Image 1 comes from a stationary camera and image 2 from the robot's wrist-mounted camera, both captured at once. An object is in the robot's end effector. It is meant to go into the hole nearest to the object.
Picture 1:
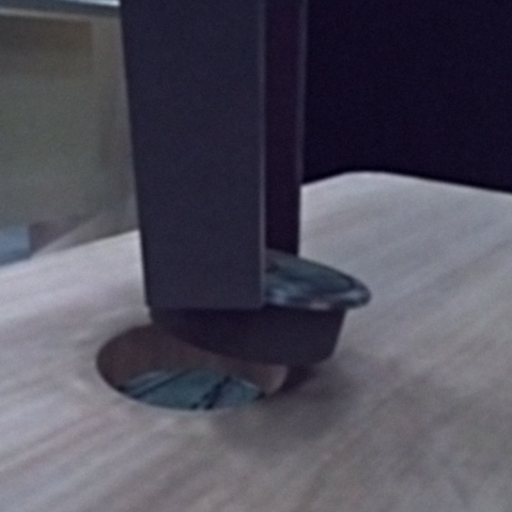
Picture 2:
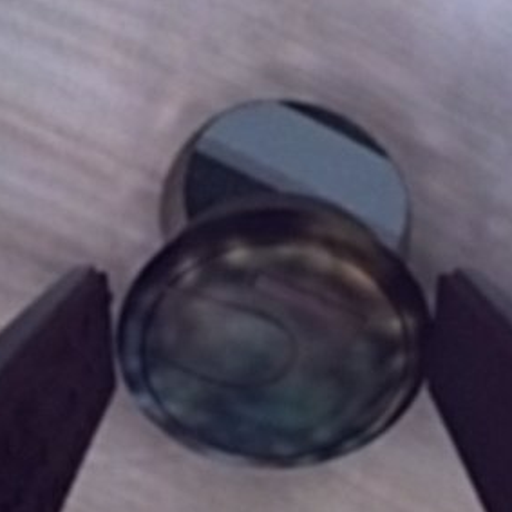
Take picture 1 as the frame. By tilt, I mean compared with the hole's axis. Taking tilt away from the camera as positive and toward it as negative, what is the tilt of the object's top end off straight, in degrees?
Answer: +8°

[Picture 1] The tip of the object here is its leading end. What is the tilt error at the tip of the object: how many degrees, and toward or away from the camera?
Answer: 8° toward the camera

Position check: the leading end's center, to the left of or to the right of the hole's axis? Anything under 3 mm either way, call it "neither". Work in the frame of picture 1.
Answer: right

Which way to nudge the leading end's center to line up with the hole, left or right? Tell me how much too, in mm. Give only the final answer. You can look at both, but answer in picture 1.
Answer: 10.9 mm left

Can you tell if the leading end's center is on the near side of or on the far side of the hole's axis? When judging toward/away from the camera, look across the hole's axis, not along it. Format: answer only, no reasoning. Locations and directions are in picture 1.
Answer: near side

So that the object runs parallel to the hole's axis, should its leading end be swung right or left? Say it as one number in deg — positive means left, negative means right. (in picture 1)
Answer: -8

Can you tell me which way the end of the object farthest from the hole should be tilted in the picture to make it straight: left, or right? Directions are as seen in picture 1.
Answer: Left

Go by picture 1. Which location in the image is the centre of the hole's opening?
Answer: (191, 357)

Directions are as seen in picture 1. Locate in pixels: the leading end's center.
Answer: (241, 328)

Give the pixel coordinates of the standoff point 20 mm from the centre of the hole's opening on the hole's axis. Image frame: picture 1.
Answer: (194, 277)

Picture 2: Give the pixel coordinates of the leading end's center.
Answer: (275, 306)

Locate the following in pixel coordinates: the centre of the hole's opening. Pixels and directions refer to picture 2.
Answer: (282, 227)

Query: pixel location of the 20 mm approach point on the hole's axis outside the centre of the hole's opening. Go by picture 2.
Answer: (263, 270)

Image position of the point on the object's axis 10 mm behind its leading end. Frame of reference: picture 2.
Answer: (276, 340)

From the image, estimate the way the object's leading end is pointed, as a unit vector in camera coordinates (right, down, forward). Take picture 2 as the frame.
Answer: [-0.02, -0.63, 0.77]

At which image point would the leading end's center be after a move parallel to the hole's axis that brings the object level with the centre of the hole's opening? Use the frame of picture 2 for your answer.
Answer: (283, 284)

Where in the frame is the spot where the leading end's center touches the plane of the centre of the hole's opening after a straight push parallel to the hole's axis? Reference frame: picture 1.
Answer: (238, 364)
